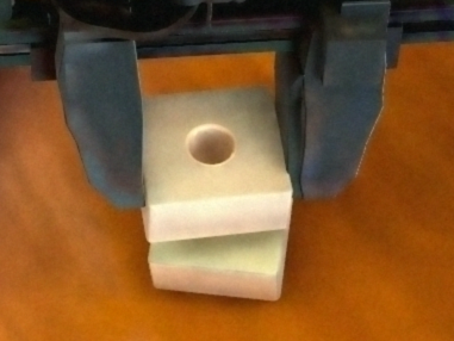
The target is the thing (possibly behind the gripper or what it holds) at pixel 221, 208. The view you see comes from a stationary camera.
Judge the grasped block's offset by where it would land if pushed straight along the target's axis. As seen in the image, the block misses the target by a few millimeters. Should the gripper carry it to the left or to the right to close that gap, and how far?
To the right, 2 mm
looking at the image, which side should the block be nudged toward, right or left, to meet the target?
right
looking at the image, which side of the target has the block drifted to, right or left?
left
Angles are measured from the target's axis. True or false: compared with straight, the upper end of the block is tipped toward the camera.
False
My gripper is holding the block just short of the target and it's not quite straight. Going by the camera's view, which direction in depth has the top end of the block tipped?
Away from the camera
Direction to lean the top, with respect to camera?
Toward the camera.
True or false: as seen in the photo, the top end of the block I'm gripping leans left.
False
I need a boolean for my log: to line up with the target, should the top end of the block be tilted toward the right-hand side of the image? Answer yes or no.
no
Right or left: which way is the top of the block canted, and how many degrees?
Right, 7 degrees
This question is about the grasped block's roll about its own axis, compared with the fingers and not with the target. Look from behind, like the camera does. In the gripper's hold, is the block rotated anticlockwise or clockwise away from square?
It's rotated anticlockwise by 3 degrees.
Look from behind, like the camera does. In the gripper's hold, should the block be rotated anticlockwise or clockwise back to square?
It should be rotated clockwise by 3 degrees.
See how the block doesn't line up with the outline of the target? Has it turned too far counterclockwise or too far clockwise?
counterclockwise
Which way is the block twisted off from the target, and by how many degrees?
Counterclockwise, 17°
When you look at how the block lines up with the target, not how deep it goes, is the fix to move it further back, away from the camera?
No
